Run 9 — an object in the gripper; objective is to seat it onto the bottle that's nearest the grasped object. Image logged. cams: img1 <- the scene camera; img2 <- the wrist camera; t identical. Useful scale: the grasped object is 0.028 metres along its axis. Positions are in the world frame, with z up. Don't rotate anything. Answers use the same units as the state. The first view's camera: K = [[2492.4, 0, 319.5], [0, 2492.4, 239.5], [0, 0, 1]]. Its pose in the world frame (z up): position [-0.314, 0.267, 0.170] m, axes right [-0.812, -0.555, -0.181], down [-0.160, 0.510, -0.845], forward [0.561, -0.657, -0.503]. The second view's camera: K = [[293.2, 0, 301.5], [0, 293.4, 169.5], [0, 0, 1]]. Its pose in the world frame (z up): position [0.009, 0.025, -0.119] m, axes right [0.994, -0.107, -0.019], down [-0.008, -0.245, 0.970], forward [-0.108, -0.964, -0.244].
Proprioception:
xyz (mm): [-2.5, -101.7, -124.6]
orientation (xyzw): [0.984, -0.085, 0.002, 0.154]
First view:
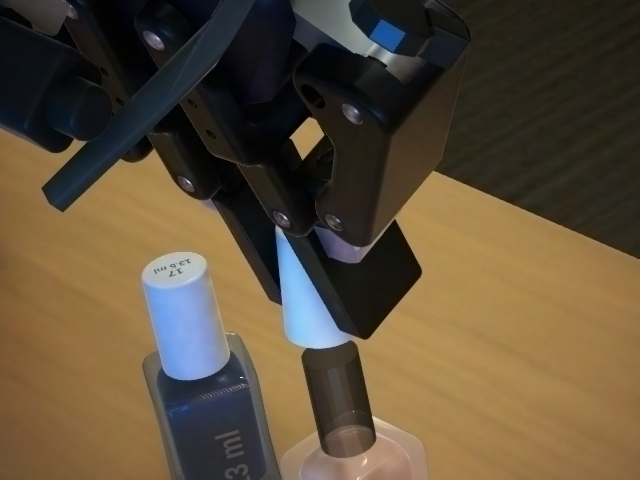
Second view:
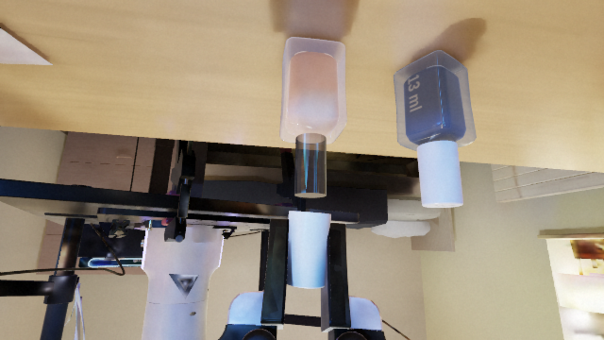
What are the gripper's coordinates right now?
[-2.5, -101.7, -124.6]

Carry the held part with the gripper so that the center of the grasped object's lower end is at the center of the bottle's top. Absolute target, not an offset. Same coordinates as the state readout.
[-2.5, -102.2, -131.7]

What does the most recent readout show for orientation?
[0.984, -0.085, 0.002, 0.154]
